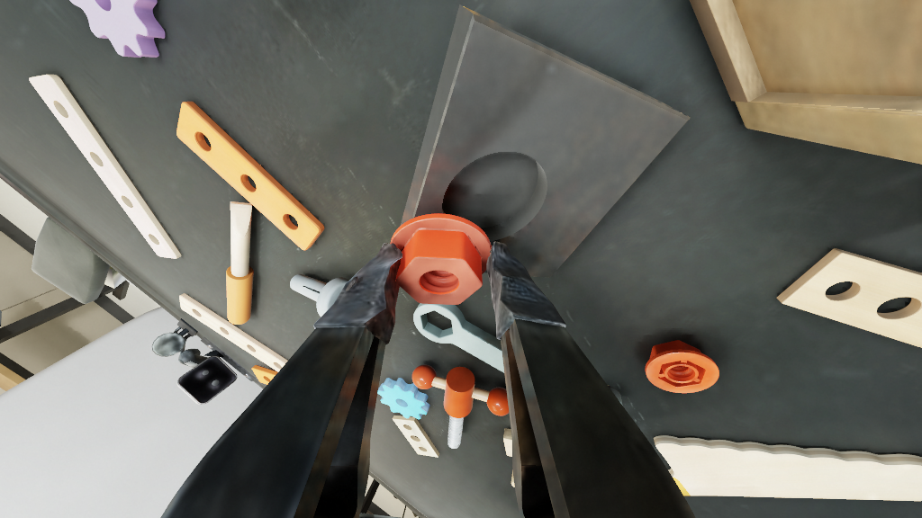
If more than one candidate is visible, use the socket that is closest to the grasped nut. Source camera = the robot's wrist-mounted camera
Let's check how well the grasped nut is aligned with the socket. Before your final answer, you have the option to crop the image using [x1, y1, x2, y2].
[310, 10, 700, 400]
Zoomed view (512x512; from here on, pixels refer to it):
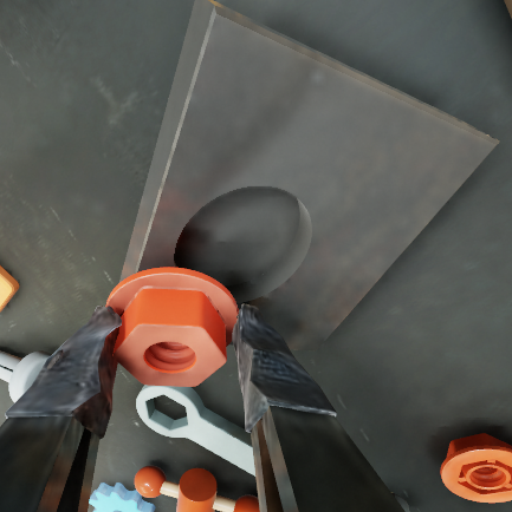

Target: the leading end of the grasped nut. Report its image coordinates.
(172, 317)

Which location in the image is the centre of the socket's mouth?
(243, 253)

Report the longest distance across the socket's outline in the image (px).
145 px

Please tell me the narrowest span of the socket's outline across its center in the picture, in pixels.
108 px

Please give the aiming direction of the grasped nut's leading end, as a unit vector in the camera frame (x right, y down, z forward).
[0.00, -0.75, 0.66]

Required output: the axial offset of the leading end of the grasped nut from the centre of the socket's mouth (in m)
0.0097 m

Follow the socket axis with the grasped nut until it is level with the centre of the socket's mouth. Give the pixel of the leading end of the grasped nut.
(167, 292)

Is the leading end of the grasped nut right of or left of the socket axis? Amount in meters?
Left, 0.0232 m

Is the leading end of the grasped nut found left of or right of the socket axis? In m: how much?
Left, 0.0232 m

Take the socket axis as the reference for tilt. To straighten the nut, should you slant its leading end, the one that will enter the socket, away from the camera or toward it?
toward

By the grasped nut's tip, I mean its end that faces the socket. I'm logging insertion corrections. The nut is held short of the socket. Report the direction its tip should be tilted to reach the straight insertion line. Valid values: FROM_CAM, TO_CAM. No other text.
TO_CAM

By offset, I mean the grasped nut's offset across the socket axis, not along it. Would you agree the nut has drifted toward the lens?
No
